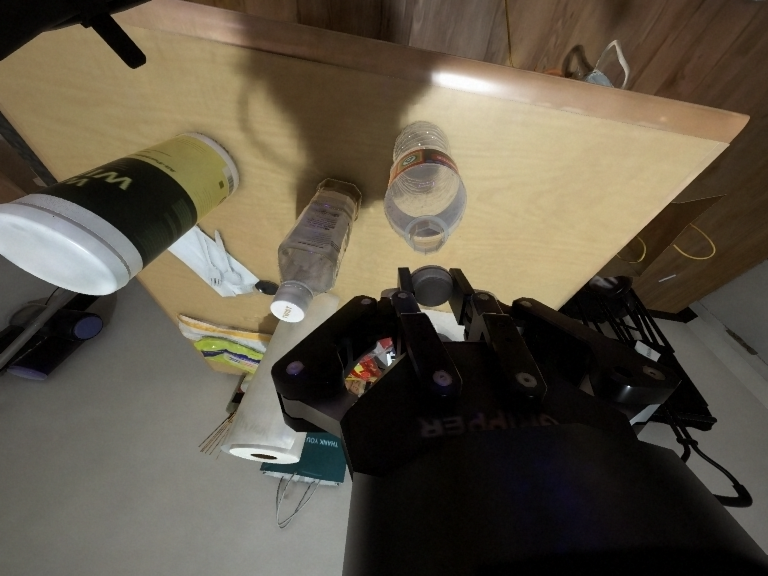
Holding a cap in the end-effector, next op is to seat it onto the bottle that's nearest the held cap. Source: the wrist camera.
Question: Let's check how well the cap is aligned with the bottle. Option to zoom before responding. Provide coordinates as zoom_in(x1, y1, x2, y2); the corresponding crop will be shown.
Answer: zoom_in(360, 190, 490, 320)
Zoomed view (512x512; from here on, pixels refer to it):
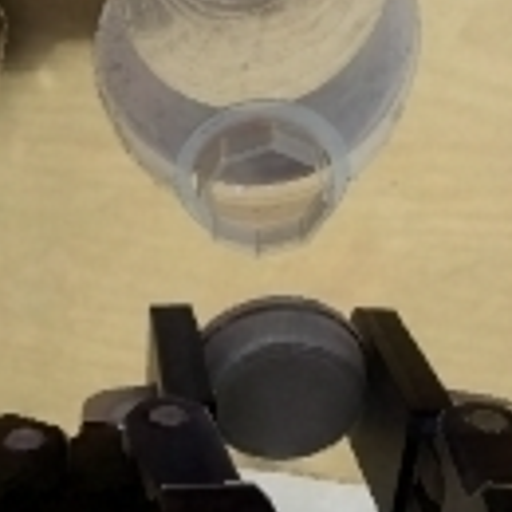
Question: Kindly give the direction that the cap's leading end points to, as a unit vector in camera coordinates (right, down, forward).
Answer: [0.02, -0.58, 0.81]
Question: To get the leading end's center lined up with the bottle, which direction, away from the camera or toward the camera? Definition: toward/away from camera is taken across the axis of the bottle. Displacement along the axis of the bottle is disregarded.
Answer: Toward
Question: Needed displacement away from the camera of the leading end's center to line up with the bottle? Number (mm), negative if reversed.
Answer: -16
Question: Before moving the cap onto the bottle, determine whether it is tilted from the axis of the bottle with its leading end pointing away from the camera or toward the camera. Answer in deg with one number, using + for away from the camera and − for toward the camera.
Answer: 9
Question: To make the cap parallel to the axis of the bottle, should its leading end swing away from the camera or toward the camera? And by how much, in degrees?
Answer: Toward, 9°
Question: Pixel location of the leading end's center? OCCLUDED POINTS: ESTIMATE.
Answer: (273, 364)
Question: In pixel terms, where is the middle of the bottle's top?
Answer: (265, 204)
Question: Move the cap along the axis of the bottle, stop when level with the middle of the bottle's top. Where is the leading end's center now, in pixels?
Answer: (267, 274)
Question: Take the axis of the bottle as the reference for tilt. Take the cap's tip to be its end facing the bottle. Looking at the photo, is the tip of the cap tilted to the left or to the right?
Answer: To the left.
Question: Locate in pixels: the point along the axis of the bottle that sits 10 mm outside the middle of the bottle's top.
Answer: (267, 238)
